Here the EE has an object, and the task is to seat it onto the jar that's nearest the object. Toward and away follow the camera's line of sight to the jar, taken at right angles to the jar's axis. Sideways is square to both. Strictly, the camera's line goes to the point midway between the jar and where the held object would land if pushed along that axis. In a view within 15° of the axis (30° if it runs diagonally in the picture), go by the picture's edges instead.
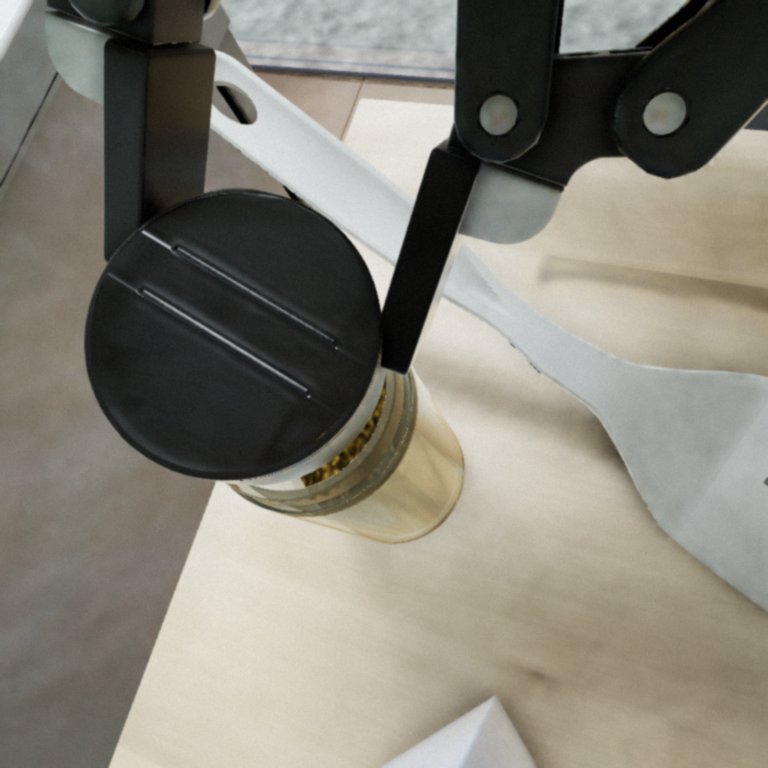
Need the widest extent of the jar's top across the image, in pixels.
222 px
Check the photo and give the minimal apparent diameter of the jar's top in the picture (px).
194 px
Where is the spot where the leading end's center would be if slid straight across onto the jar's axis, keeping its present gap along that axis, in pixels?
(272, 377)
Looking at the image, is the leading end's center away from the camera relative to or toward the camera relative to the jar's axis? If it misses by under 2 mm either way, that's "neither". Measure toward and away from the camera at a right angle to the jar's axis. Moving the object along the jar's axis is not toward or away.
away
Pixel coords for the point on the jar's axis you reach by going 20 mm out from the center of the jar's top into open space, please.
(242, 354)
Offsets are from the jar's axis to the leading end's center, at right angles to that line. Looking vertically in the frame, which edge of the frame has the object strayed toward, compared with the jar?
The top edge
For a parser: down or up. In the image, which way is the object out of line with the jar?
up
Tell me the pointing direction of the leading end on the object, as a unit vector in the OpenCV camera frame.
[0.03, 0.18, 0.98]
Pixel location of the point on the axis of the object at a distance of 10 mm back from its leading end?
(245, 342)
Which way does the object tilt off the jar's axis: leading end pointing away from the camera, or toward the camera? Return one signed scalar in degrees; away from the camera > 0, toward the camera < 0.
14.5
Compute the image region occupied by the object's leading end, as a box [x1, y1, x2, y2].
[132, 235, 386, 484]
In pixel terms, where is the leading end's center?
(259, 355)
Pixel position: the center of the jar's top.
(288, 389)
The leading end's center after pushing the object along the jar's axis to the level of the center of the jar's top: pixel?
(275, 368)
